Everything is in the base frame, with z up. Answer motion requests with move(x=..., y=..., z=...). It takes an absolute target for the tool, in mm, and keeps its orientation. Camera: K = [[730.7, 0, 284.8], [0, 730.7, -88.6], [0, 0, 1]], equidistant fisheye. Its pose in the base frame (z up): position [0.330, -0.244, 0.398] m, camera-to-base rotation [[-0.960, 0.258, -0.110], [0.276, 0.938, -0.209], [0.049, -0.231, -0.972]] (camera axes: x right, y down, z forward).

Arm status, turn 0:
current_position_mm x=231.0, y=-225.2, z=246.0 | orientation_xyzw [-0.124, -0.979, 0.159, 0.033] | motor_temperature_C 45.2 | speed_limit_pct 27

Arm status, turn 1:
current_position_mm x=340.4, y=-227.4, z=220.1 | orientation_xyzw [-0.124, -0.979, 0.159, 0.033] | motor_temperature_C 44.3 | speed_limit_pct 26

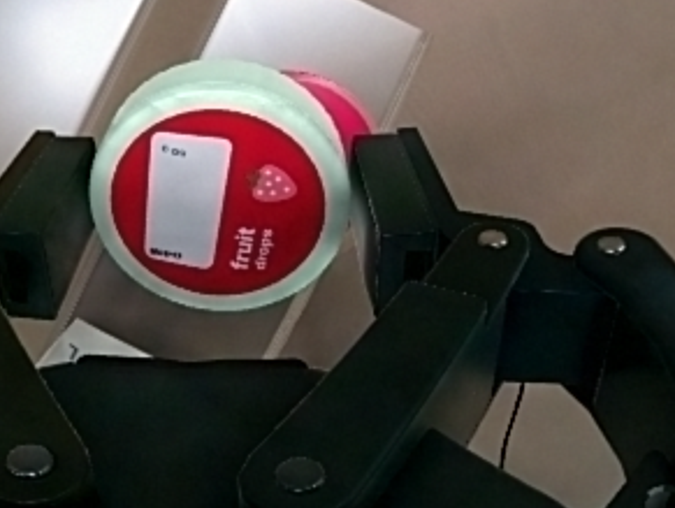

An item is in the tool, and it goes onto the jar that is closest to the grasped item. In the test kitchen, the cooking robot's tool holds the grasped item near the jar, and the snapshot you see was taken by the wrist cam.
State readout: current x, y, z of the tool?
x=340.4, y=-227.4, z=220.1
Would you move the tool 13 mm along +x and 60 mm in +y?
move(x=353.4, y=-167.4, z=220.1)
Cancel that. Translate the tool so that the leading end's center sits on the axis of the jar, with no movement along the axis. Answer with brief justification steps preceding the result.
Now at x=340.4, y=-227.4, z=220.1
Move by x=-15.4, y=6.2, z=0.0
x: 340.4 - 15.4 = 325.0
y: -227.4 + 6.2 = -221.2
z: 220.1 + 0.0 = 220.1
Final answer: move(x=325.0, y=-221.2, z=220.1)
